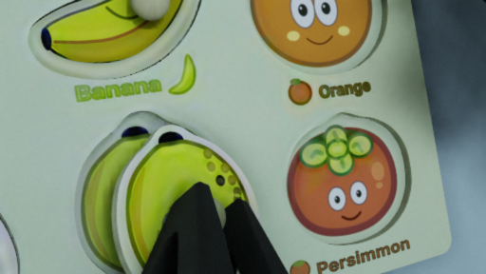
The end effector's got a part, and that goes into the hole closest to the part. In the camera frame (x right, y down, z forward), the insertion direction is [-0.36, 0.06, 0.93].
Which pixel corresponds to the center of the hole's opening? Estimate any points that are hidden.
(156, 204)
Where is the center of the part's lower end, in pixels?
(188, 220)
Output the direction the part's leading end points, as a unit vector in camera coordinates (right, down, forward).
[-0.58, 0.28, 0.77]
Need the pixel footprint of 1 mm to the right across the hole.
3.1
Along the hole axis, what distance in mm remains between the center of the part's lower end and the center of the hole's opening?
Unclear when looking along the axis: about 6 to 23 mm. A side view would help.
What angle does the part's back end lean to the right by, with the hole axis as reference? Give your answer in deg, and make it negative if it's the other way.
+15
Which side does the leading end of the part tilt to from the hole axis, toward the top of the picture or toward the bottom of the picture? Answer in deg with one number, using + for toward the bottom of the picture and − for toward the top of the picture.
+13
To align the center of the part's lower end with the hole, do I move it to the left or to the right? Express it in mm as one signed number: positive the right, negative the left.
-7.6
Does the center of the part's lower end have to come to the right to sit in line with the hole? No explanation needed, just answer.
no
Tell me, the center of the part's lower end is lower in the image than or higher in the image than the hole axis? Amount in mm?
lower, 4.6 mm
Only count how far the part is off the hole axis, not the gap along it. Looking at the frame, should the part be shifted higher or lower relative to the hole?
Higher
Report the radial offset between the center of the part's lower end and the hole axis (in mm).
8.9 mm
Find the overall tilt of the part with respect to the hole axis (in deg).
20 degrees
